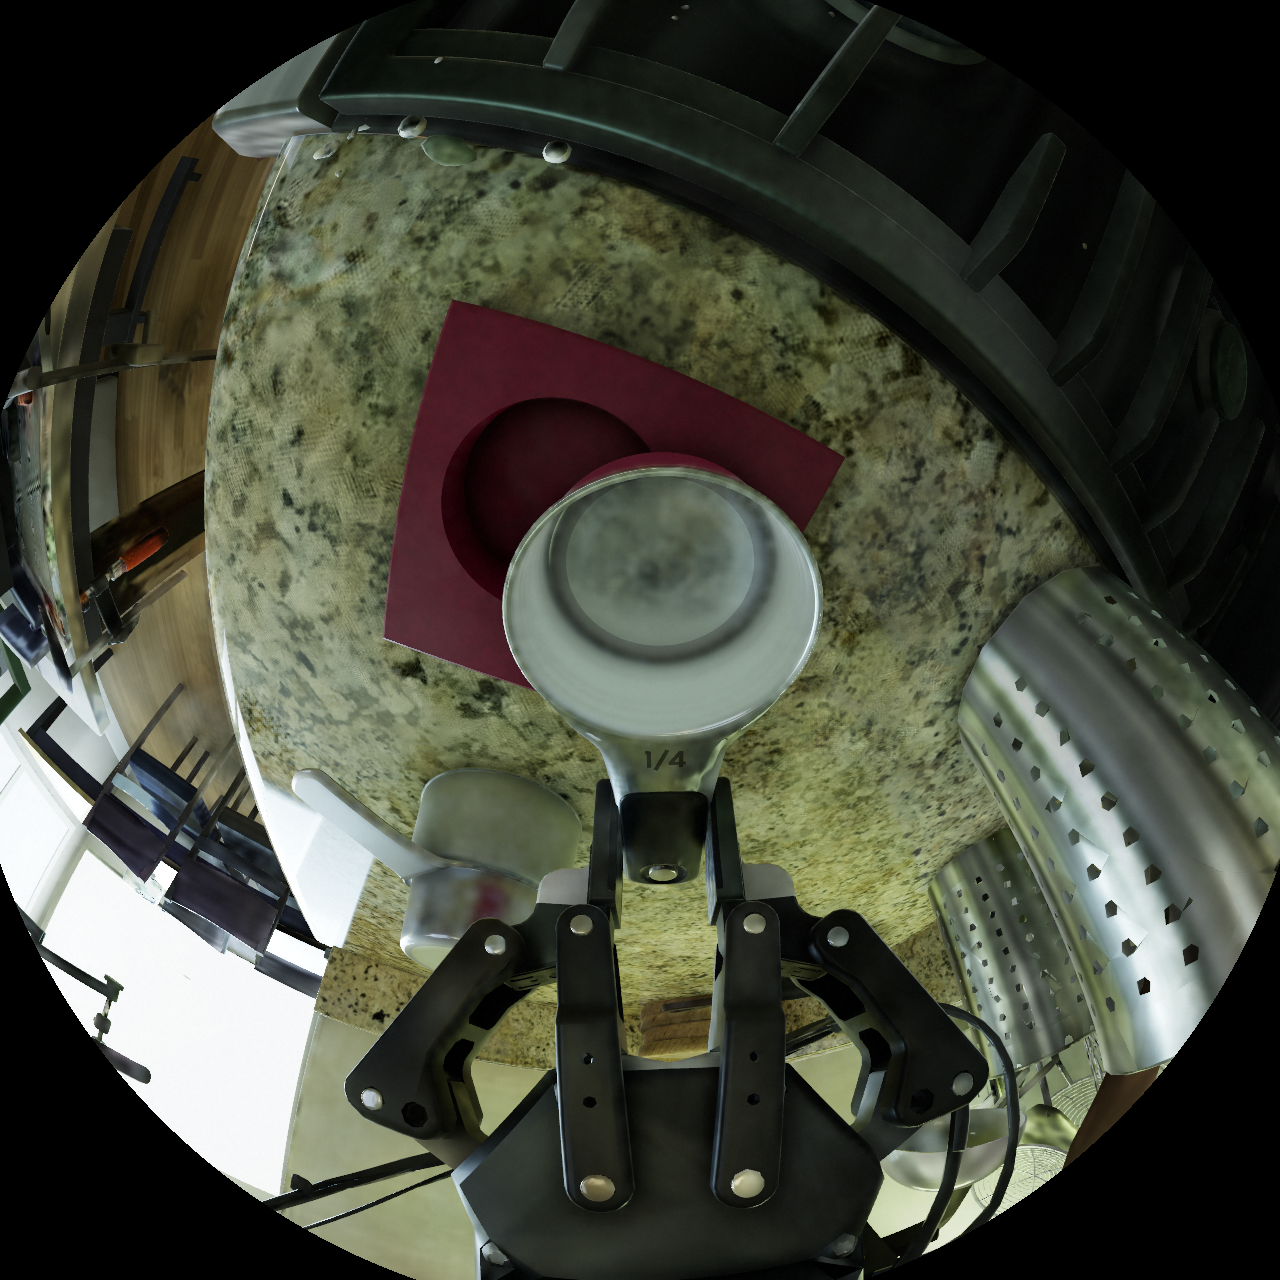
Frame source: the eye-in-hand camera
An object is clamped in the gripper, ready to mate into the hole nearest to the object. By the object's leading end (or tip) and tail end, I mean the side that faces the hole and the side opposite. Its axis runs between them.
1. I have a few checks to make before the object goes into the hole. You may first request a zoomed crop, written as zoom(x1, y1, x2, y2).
zoom(270, 260, 990, 980)
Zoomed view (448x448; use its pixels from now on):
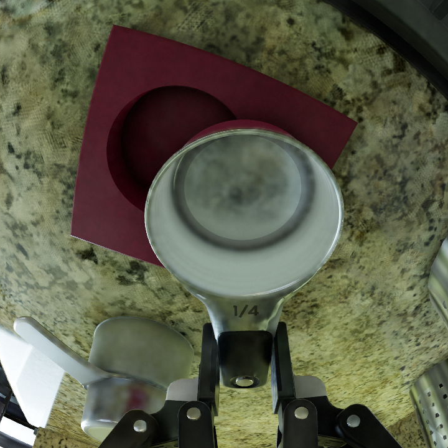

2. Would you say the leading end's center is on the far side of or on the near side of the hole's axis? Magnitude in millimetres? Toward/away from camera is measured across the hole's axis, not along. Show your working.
Leading end at [242, 191], hole at [174, 158]
Gap along the axis ≈ 11.6 mm
Pushed straight in, it lands at [241, 178]
Its miss has a component of 9.0 px to the far side
Scale that way ≈ 2.35 px/mm
Offset = 9.0 / 2.35 = 3.8 mm
Answer: 3.8 mm to the far side

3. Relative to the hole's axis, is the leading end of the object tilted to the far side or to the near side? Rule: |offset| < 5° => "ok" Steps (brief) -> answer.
If it were straight, the object would be seen about 25° from end-on
It's seen about 26° from end-on
Its tail end leans 26 - 25 = 1° to the far side, so its leading end points to the near side
Answer: ok

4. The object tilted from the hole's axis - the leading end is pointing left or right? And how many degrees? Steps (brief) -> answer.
Leading end at [242, 191]
20 mm back along its center line: [244, 220]
If it were straight, that would be at [245, 218]
The difference has a component of 0.7 px left
At about 3.23 px/mm, that's 0.7 / 3.23 = 0.2 mm
Its tail end leans asin(0.2 / 20) = 1° that way, so its leading end points right
Answer: 1° right
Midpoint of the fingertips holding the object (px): [244, 334]
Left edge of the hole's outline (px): [106, 149]
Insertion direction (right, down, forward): [0.00, -0.56, 0.83]
